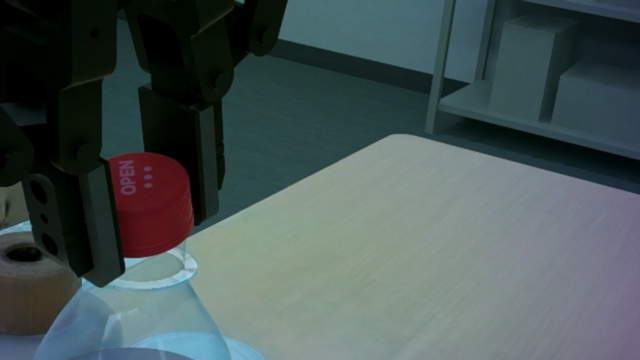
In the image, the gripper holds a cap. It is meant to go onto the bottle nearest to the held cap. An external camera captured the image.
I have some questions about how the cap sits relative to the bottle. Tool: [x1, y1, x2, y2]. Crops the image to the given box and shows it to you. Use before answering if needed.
[20, 110, 240, 330]
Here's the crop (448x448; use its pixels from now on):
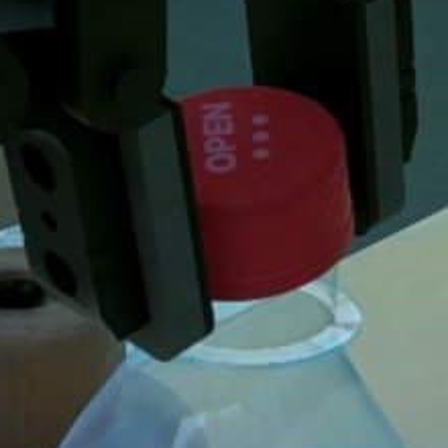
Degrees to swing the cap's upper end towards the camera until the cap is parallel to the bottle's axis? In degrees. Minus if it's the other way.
-13
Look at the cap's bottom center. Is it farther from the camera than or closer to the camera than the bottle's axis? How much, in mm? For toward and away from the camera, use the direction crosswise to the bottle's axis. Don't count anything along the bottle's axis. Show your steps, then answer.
Bottom at (245, 233), bottle at (242, 307)
Gap along the axis ≈ 10.1 mm
Pushed straight on, it lands at (241, 302)
Its miss has a component of 5.3 px farther from the camera
Scale that way ≈ 3.26 px/mm
Offset = 5.3 / 3.26 = 1.6 mm
Answer: farther, 1.6 mm
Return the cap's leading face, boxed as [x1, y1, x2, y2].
[134, 170, 353, 302]
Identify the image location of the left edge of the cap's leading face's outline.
(134, 240)
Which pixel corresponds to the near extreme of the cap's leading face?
(245, 302)
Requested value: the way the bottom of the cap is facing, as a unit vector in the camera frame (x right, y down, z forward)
[-0.01, 0.82, 0.57]
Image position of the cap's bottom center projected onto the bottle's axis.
(246, 238)
